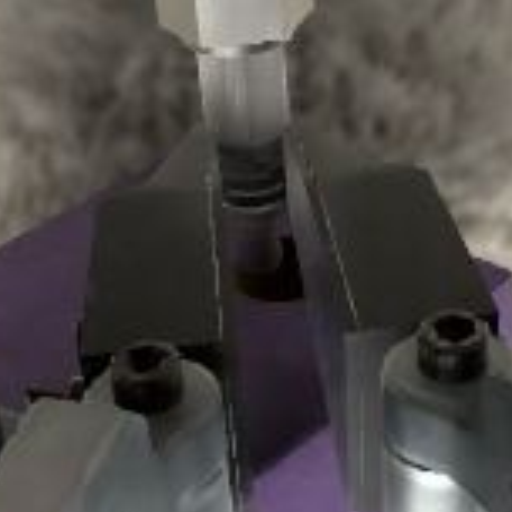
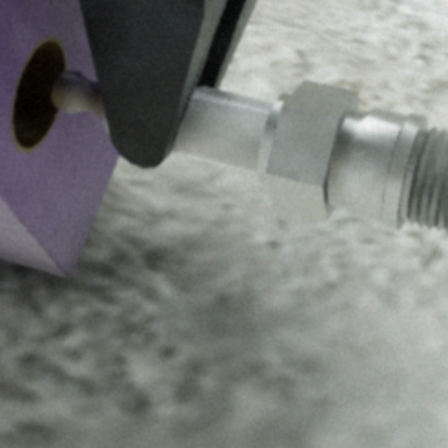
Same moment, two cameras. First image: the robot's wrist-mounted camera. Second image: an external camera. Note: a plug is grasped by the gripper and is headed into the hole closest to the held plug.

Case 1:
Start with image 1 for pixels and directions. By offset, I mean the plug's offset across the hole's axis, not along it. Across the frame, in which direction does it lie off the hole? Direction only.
left
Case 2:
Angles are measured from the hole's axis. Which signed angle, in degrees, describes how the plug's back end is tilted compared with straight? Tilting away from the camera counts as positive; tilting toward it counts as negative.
-5°
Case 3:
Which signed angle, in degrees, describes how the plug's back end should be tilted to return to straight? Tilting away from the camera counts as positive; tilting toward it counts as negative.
+5°
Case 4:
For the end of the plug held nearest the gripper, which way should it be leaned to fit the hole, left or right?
left
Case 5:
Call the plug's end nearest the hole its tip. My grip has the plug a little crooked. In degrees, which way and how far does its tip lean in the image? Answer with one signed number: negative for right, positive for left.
5°
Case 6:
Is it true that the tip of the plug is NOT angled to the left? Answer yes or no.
no
